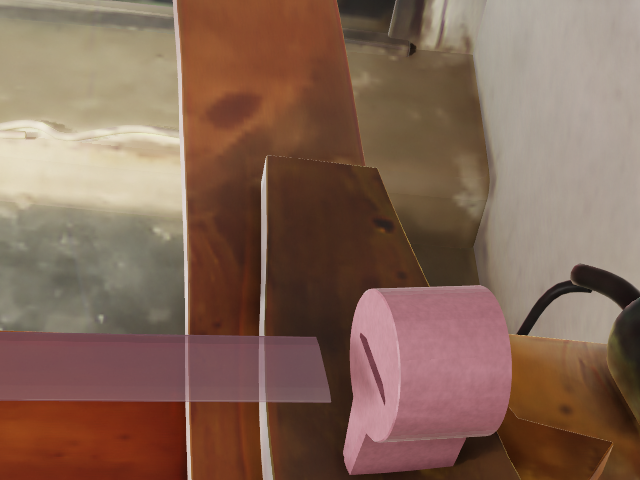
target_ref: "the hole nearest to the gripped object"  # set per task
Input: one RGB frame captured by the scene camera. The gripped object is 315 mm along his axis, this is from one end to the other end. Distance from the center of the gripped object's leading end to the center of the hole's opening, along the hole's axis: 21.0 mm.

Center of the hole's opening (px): [373, 365]
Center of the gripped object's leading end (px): [323, 367]
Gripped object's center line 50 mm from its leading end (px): [196, 366]
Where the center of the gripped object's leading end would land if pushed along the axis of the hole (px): [374, 365]

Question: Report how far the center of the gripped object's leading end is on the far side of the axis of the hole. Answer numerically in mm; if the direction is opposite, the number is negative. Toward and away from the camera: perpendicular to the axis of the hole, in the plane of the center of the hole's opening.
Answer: -1.9

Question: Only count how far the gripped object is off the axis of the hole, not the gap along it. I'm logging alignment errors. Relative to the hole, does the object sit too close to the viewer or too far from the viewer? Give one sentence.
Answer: It sits too close to the viewer.

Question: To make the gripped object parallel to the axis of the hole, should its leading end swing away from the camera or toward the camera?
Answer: Away

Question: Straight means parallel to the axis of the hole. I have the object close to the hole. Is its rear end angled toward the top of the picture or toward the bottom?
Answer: Top

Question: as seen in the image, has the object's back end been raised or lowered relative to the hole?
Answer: it's been raised.
